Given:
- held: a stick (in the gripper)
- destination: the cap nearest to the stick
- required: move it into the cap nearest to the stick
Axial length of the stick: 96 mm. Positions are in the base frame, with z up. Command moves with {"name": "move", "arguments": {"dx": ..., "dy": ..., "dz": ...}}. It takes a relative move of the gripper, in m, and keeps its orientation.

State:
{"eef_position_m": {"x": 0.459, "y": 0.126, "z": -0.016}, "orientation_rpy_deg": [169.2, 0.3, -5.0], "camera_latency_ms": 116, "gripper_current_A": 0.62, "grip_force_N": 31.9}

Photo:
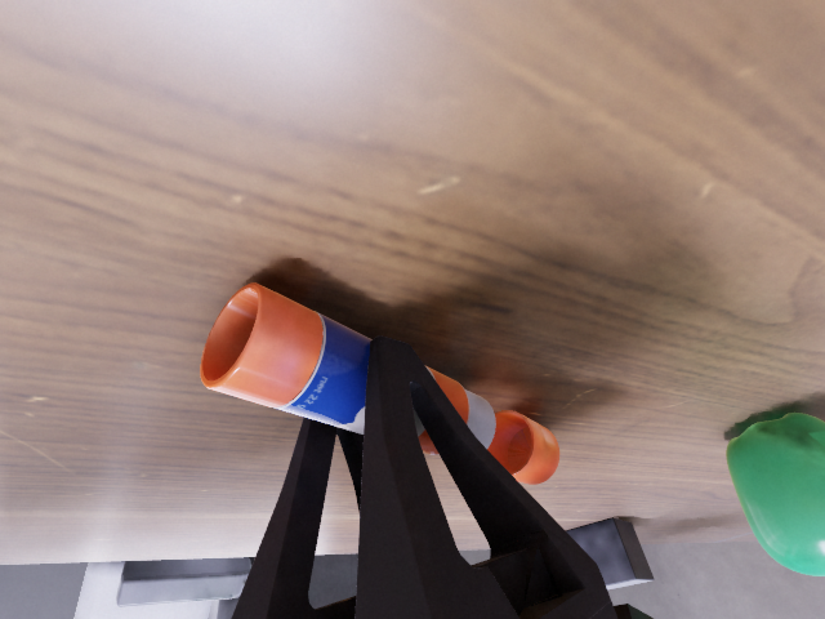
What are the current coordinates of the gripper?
{"x": 0.459, "y": 0.126, "z": -0.016}
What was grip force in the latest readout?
31.9 N
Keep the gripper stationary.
{"name": "move", "arguments": {"dx": 0.000, "dy": 0.000, "dz": 0.000}}
